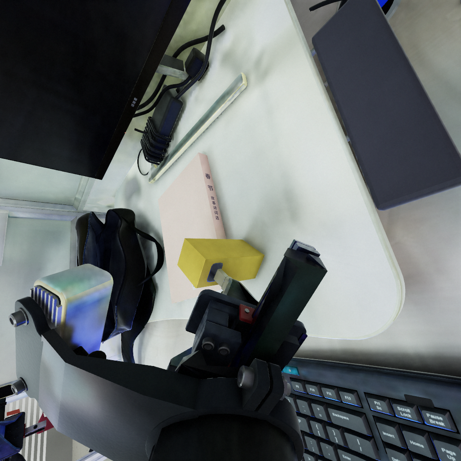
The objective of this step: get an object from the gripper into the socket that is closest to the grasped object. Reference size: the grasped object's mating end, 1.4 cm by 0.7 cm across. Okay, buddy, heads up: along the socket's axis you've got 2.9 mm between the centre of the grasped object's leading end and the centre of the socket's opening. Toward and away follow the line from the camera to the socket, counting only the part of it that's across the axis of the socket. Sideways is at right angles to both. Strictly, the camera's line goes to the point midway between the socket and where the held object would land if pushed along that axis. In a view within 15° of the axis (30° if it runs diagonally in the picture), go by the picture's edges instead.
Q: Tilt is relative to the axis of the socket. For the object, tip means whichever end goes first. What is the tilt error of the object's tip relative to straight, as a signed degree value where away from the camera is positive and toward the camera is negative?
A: -9°

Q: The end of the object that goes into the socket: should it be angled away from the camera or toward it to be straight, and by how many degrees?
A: Away from the camera, 9°
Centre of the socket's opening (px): [215, 272]
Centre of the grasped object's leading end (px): [217, 273]
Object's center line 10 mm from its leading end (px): [223, 280]
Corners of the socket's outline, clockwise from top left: [212, 264], [223, 263], [217, 280], [206, 281]
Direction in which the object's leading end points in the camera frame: [-0.65, -0.50, 0.57]
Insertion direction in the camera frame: [-0.60, -0.42, 0.68]
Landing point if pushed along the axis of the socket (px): [215, 272]
